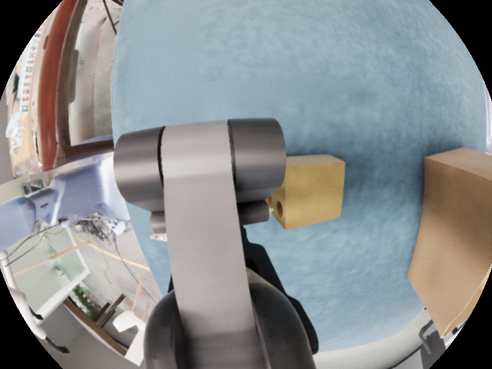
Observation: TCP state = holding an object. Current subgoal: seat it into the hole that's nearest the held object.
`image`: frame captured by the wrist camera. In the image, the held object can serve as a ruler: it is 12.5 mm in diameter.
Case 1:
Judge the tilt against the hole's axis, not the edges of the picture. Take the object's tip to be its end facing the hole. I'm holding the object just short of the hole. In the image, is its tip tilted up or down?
Up
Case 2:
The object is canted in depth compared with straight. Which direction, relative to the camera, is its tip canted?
Away from the camera
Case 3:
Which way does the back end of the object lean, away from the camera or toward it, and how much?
Toward the camera, 12 degrees.
